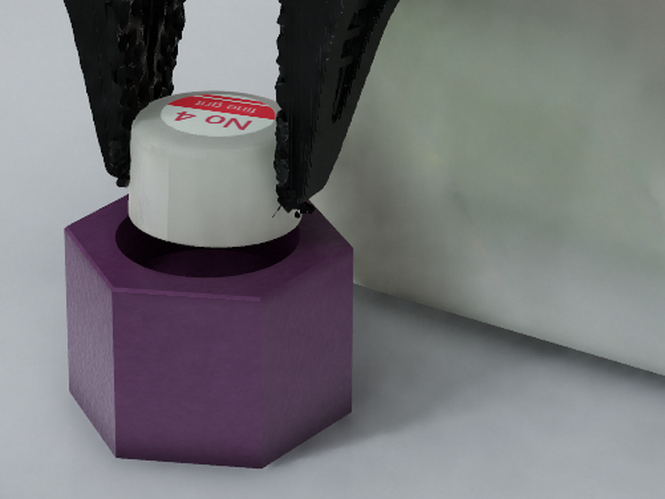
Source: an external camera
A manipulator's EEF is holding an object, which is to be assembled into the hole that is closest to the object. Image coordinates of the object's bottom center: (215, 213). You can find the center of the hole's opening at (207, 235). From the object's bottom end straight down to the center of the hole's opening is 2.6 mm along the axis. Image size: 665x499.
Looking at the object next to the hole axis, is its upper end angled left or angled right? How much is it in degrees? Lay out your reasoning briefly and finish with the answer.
Bottom at (215, 213)
10 mm back along its center line: (216, 160)
If it were straight, that would be at (214, 162)
The difference has a component of 1.4 px right
At about 5.76 px/mm, that's 1.4 / 5.76 = 0.2 mm
Its upper end leans asin(0.2 / 10) = 1° that way, so its bottom points left
=> right, 1°
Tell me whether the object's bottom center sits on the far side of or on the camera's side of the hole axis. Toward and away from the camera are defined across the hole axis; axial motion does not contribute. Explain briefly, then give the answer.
Bottom at (215, 213), hole at (207, 235)
Gap along the axis ≈ 2.6 mm
Pushed straight in, it lands at (215, 227)
Its miss has a component of 8.1 px away from the camera
Scale that way ≈ 2.55 px/mm
Offset = 8.1 / 2.55 = 3.2 mm
=> far side
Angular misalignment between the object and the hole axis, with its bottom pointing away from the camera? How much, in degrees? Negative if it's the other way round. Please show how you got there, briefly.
If it were straight, the object would be seen about 64° from end-on
It's seen about 67° from end-on
Its upper end leans 67 - 64 = 3° away from the camera, so its bottom points towards the camera
=> -3
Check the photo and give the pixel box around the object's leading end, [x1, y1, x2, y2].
[129, 181, 301, 248]
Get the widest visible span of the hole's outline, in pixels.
185 px
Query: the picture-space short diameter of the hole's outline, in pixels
82 px
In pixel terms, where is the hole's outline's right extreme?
(300, 234)
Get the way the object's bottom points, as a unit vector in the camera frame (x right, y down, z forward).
[-0.03, 0.92, 0.40]
